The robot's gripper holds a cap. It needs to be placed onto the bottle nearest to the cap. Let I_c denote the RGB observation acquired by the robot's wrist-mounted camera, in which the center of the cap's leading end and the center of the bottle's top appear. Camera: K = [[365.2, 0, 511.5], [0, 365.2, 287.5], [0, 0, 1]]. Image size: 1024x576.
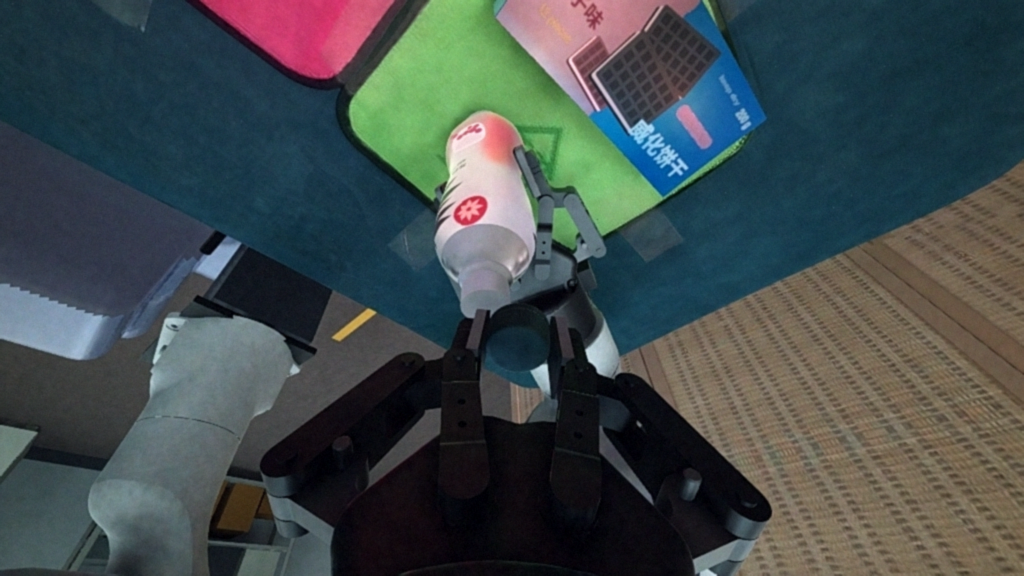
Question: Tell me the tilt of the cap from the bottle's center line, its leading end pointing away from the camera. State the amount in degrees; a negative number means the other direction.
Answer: 13.7
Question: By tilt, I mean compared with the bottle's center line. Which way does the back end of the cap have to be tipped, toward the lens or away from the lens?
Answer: Away from the lens
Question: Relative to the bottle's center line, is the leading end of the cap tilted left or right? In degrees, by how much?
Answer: 5.2° right
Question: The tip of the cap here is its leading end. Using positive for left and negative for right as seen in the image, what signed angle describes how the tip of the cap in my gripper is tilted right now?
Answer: -5.2°
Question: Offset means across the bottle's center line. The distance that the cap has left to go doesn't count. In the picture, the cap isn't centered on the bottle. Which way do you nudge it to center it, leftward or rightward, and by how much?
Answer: Leftward, 17.2 mm
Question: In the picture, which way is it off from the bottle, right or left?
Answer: right
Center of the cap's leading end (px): (518, 327)
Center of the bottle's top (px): (485, 307)
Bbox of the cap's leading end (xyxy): [488, 302, 549, 350]
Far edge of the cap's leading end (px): (518, 350)
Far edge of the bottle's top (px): (486, 322)
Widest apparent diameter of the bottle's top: 50 px
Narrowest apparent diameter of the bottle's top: 33 px
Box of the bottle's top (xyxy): [460, 289, 510, 322]
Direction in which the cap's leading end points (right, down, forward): [0.04, -0.54, 0.84]
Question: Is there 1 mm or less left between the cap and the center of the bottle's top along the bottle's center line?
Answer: No
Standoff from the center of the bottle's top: 14.1 mm
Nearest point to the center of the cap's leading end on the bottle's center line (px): (485, 327)
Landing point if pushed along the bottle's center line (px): (517, 307)
